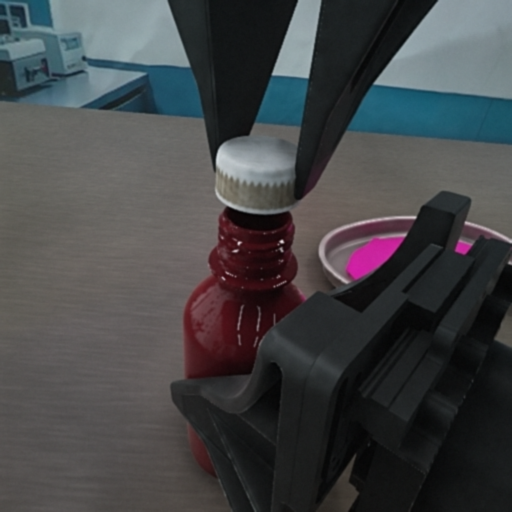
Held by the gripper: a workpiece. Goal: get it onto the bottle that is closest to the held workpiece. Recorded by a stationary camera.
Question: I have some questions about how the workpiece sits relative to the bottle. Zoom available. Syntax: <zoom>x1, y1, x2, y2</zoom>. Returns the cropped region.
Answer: <zoom>200, 120, 330, 250</zoom>
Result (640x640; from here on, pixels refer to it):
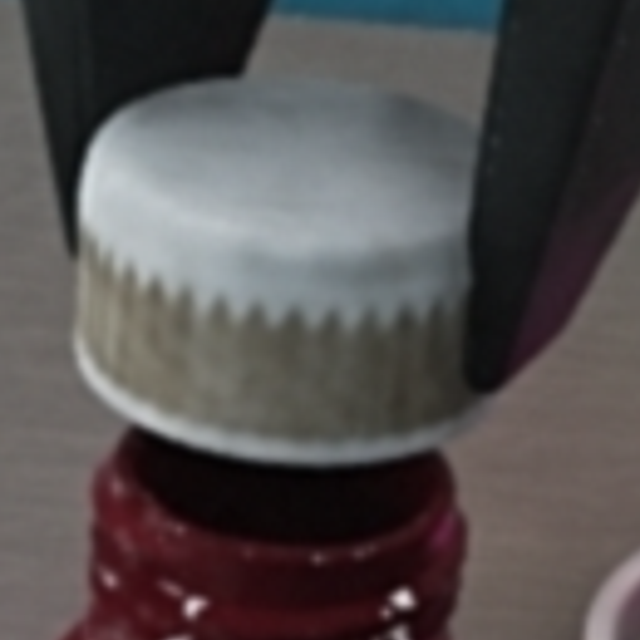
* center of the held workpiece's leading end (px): (291, 356)
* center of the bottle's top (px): (285, 464)
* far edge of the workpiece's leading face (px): (300, 264)
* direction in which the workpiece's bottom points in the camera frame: [-0.07, 0.80, 0.60]
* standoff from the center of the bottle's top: 5.7 mm
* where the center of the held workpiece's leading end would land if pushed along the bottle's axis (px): (284, 428)
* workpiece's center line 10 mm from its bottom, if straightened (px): (304, 222)

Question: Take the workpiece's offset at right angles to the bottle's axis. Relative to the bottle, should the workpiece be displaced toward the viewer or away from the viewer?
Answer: Toward the viewer
